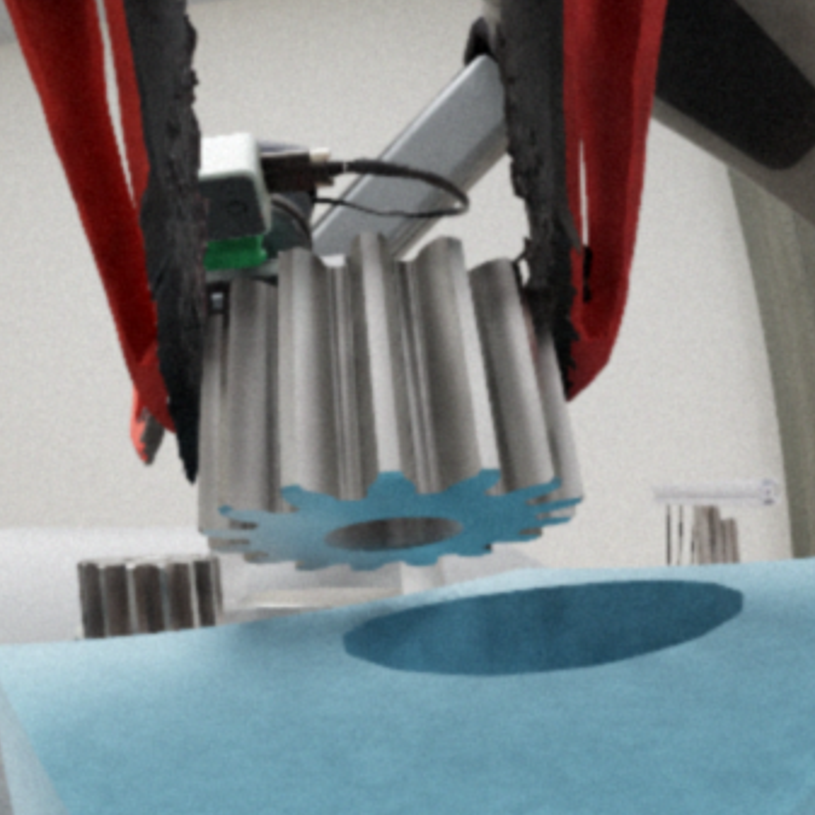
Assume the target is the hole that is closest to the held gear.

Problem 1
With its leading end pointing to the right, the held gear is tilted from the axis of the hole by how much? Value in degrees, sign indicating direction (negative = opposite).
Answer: 2

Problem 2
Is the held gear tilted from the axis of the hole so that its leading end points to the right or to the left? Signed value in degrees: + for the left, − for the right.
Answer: -2

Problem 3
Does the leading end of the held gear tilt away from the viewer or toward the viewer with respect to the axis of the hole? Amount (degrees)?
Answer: 17° toward

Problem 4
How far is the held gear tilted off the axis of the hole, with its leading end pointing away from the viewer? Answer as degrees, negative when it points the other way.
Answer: -17
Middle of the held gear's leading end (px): (393, 535)
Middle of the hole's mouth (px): (542, 618)
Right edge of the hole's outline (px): (731, 587)
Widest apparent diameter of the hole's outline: 404 px
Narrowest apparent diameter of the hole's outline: 85 px
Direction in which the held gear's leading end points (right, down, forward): [0.08, 0.85, -0.52]
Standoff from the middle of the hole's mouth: 11 mm
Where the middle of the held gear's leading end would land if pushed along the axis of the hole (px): (401, 632)
